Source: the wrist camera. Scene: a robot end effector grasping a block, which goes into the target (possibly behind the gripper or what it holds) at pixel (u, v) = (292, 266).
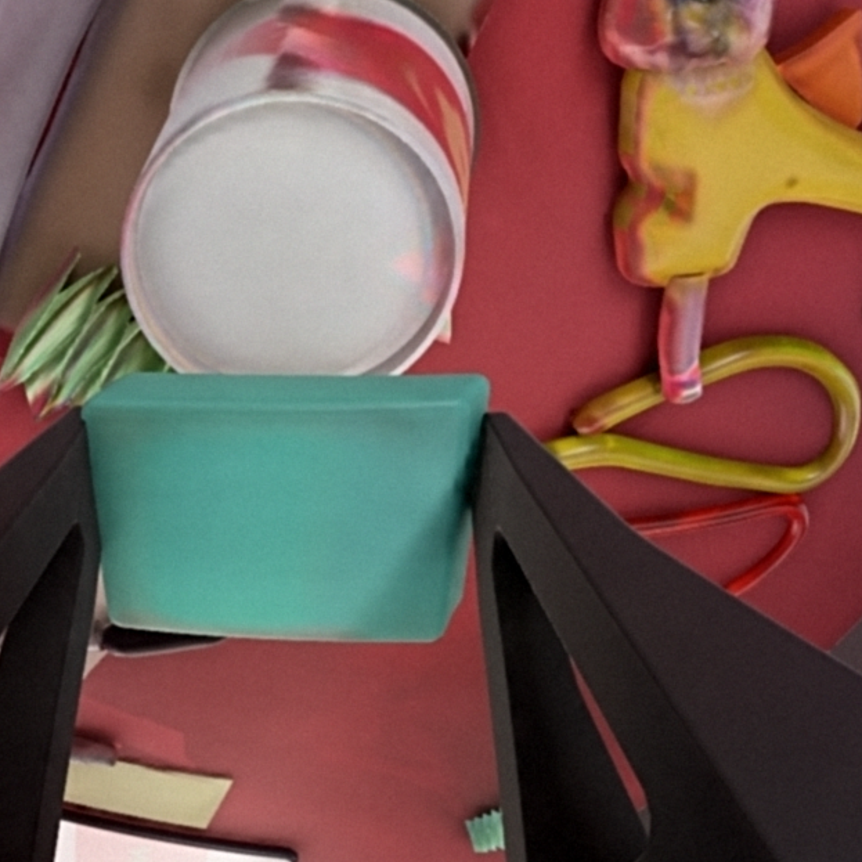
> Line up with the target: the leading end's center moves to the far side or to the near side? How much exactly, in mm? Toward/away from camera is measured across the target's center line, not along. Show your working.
Leading end at x=301, y=501, target at x=292, y=266
Gap along the axis ≈ 29.9 mm
Pushed straight in, it lands at x=304, y=383
Its miss has a component of 116.8 px to the far side
Scale that way ≈ 5.55 px/mm
Offset = 116.8 / 5.55 = 21.0 mm
=> Near side, 21.0 mm
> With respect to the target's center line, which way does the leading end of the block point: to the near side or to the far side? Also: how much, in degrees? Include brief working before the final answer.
If it were straight, the block would be seen about 40° from end-on
It's seen about 39° from end-on
Its rear end leans 40 - 39 = 1° to the near side, so its leading end points to the far side
=> Far side, 1 degree
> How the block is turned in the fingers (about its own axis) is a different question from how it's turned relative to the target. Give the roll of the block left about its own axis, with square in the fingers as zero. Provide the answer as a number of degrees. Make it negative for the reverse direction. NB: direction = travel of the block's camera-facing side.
1
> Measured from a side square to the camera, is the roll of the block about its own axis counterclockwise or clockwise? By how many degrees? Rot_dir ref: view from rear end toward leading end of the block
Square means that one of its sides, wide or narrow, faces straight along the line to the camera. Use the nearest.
Counterclockwise, 1 degree
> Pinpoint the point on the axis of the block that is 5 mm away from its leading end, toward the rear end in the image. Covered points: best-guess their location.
x=301, y=525
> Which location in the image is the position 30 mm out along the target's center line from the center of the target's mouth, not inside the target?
x=286, y=369
